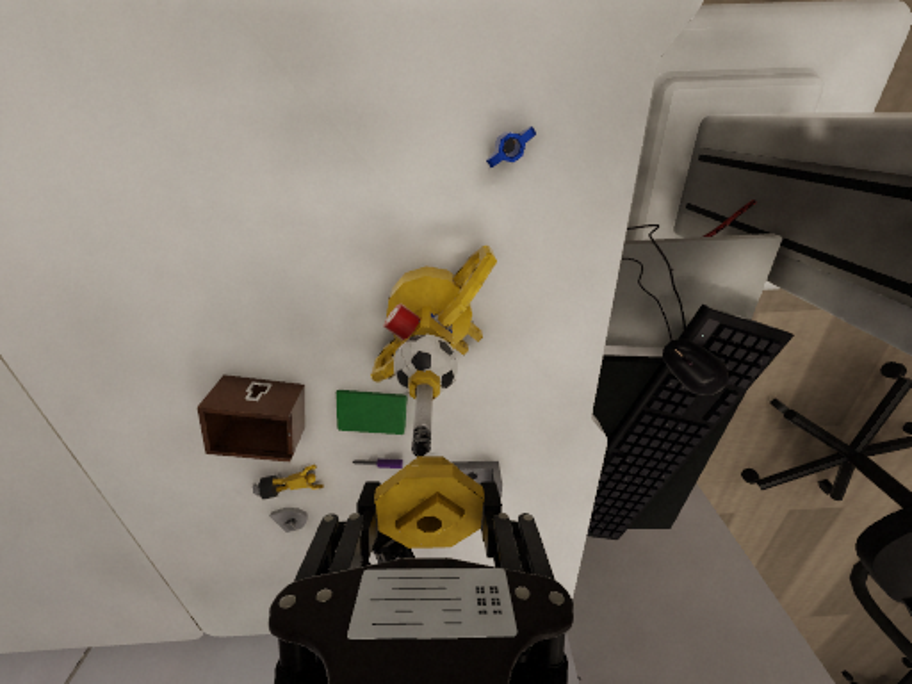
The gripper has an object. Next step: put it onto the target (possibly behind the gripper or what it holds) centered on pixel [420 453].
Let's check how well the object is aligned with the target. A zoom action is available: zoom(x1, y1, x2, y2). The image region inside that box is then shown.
zoom(310, 390, 490, 570)
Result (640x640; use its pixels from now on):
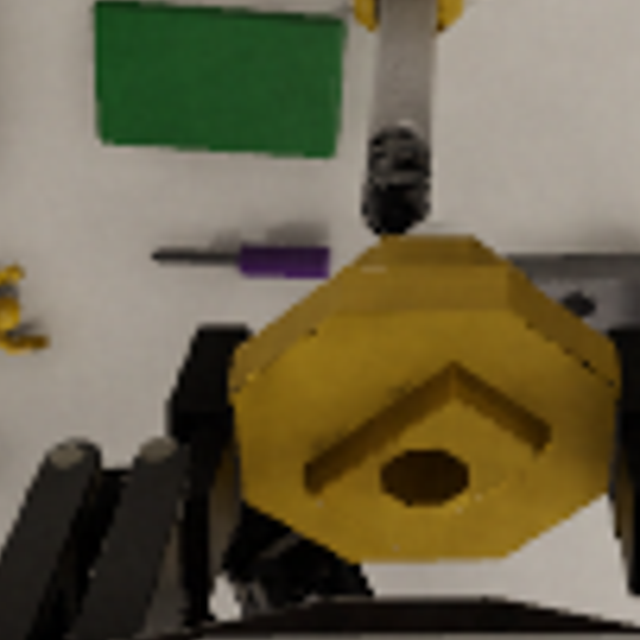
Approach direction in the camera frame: [-0.03, -0.51, 0.86]
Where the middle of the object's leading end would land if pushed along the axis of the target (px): (431, 239)
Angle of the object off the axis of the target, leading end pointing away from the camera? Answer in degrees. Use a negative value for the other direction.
1
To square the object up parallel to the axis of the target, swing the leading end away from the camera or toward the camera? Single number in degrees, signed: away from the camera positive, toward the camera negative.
-1
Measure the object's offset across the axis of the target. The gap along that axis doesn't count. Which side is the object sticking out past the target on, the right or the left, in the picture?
right
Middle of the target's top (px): (395, 224)
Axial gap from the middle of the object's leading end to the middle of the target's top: 12 mm
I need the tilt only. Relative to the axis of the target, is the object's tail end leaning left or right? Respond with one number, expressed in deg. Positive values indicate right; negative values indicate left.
0
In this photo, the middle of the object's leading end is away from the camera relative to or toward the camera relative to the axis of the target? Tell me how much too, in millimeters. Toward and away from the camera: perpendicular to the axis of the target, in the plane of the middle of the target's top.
Away, 3 mm
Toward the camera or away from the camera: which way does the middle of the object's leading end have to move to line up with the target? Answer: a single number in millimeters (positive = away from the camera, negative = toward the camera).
-3
